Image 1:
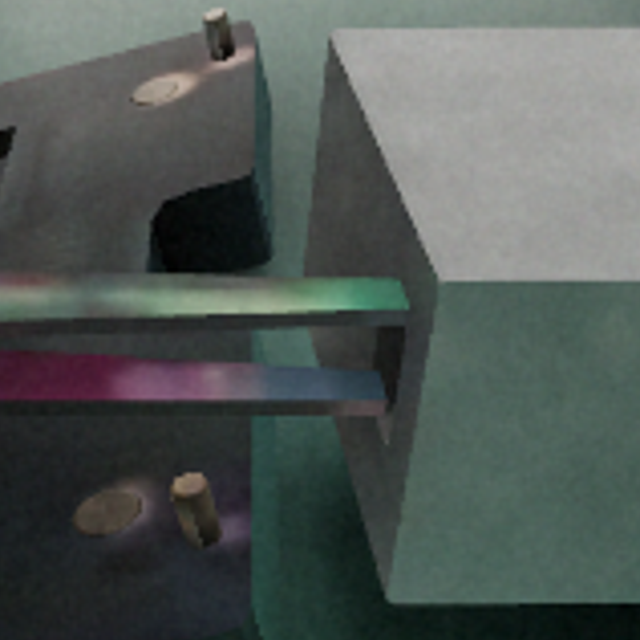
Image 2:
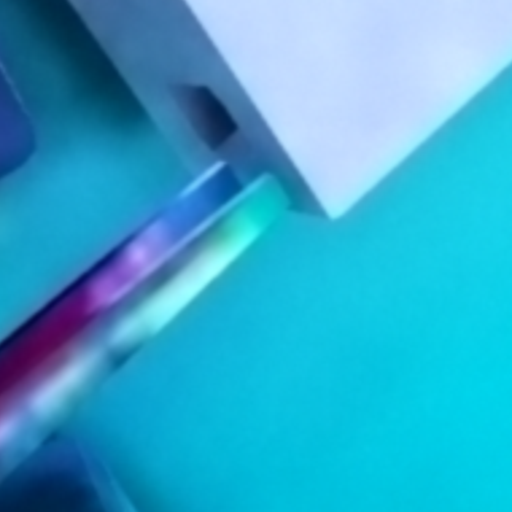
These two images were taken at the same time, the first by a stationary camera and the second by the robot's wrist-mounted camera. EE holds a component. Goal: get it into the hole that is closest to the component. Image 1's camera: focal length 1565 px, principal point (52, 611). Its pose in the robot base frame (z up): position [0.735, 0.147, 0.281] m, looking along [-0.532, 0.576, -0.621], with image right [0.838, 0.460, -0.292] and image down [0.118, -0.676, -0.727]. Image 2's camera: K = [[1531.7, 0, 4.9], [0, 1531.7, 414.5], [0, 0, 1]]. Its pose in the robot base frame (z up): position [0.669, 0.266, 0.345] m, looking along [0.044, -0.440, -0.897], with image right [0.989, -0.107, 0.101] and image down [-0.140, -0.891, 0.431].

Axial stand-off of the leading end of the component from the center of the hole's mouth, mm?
1 mm
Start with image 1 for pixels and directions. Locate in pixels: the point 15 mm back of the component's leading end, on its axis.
(157, 346)
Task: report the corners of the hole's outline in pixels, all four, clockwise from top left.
(386, 270), (407, 324), (387, 452), (368, 394)
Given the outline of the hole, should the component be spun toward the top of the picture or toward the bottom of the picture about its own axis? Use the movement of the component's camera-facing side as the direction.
up
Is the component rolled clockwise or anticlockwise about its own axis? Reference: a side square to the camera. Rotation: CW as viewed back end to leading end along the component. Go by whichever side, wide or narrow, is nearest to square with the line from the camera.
clockwise
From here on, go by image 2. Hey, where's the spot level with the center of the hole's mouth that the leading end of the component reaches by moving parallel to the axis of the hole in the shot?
(264, 172)
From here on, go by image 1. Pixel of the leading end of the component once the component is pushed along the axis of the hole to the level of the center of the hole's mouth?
(410, 348)
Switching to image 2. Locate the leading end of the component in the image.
(255, 180)
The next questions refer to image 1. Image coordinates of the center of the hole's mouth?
(386, 361)
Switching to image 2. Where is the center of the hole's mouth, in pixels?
(209, 120)
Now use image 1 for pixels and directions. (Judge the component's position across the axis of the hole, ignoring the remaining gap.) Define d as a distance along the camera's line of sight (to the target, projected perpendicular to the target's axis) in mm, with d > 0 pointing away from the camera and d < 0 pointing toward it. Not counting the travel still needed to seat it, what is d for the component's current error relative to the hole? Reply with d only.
-7
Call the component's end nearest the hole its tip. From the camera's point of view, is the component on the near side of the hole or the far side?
The near side.
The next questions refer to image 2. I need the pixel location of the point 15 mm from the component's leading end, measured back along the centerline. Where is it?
(124, 300)
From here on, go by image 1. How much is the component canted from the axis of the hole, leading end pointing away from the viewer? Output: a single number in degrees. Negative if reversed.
1
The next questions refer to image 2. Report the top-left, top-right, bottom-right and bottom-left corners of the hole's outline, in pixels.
(161, 83), (210, 86), (260, 159), (208, 151)
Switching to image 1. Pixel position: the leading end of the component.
(393, 348)
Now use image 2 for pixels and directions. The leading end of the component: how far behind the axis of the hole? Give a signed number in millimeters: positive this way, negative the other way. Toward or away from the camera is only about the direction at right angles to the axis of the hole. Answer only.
-2
